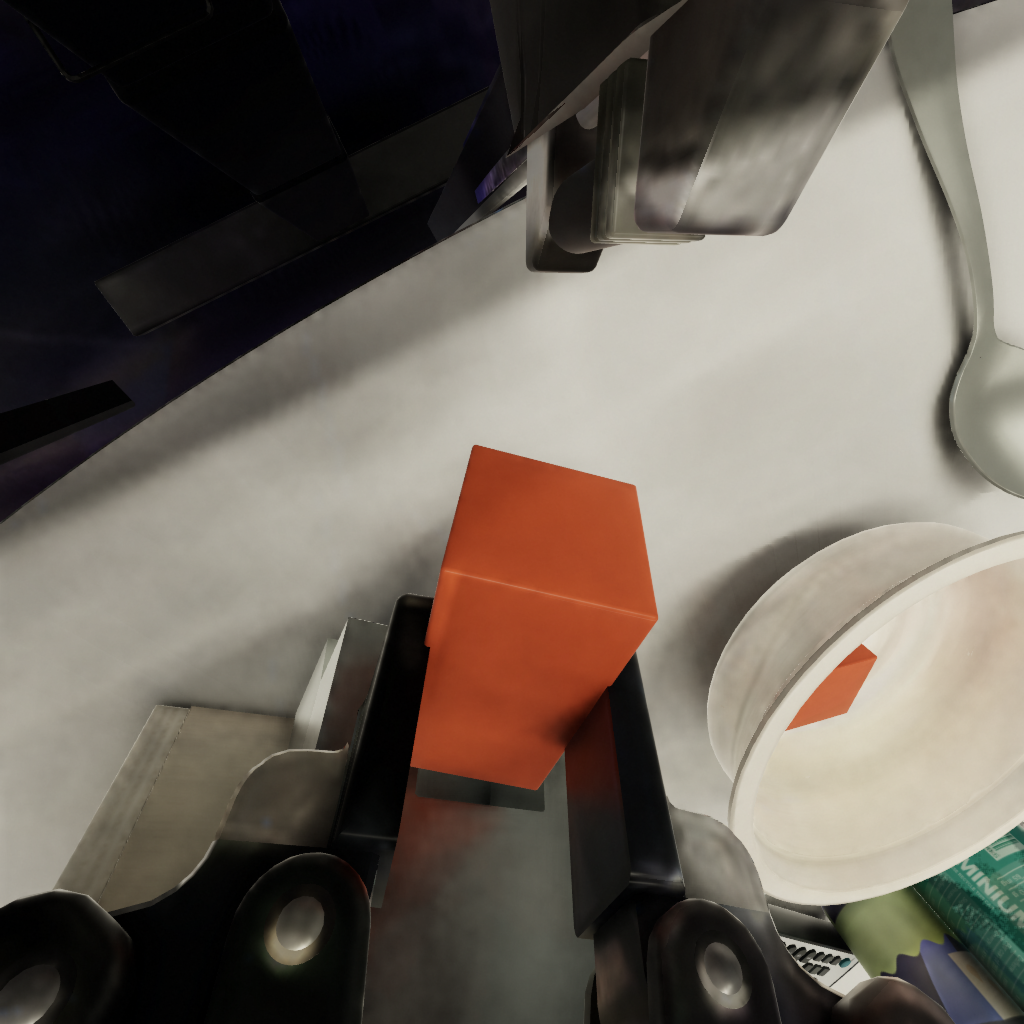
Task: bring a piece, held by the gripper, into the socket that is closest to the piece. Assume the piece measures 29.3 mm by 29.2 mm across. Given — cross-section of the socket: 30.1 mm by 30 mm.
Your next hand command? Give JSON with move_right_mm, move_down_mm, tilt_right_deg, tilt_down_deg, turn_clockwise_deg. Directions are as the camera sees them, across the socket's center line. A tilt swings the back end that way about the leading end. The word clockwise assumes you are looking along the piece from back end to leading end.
{"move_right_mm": 4.8, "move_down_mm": 1.7, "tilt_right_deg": 11, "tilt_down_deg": 5, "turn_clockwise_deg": -7}
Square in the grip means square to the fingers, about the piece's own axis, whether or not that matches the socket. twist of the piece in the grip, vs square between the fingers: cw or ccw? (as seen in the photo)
cw
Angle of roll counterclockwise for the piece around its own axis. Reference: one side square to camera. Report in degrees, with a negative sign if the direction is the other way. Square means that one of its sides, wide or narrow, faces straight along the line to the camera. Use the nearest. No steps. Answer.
13
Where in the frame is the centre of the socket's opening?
(485, 732)
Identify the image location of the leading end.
(477, 710)
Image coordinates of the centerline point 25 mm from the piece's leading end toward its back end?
(503, 648)
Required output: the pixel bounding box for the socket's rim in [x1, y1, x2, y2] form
[414, 659, 544, 812]
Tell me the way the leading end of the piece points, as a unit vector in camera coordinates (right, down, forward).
[-0.24, 0.73, 0.64]
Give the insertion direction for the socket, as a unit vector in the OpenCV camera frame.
[-0.42, 0.62, 0.66]
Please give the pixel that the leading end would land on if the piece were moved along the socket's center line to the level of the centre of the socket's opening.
(466, 721)
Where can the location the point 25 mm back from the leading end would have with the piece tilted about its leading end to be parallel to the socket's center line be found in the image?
(527, 663)
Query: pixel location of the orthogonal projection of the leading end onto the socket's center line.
(497, 721)
